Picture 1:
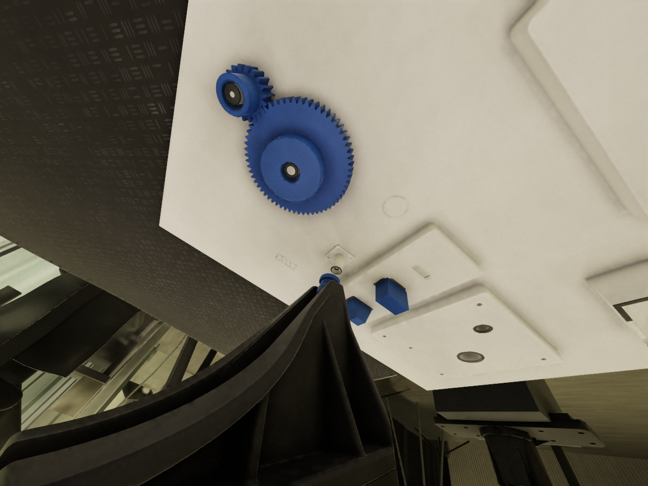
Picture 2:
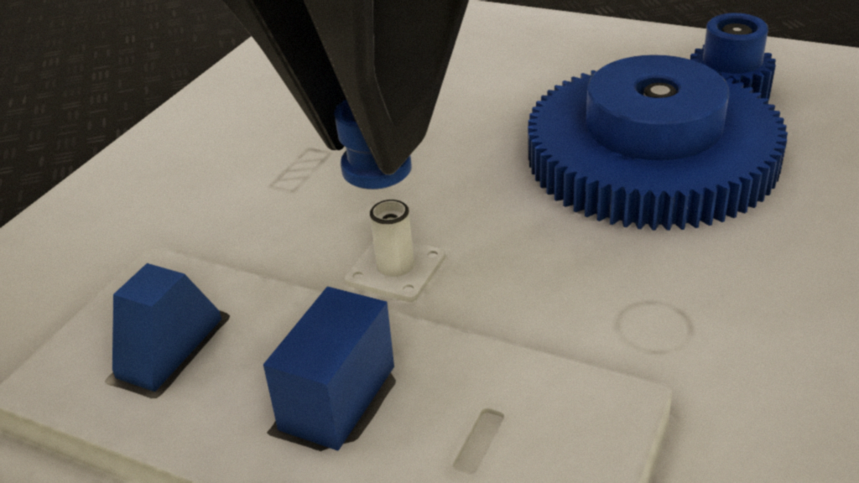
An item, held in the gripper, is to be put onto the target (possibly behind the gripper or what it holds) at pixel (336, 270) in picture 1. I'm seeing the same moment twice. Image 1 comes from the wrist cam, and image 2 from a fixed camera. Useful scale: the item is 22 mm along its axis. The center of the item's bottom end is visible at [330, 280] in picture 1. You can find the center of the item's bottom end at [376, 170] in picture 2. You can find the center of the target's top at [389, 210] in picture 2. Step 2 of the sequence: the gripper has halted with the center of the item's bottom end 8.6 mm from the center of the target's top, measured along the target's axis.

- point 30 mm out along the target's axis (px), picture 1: [327, 305]
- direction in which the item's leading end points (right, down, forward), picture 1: [0.22, -0.61, 0.76]
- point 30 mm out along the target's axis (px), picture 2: [374, 84]
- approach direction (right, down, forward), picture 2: [0.07, 0.79, 0.61]
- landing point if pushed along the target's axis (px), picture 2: [381, 203]
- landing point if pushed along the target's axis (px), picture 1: [332, 271]
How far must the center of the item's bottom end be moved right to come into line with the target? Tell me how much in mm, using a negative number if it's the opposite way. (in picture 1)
2.6
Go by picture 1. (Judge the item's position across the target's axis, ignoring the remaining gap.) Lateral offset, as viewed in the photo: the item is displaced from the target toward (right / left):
Left
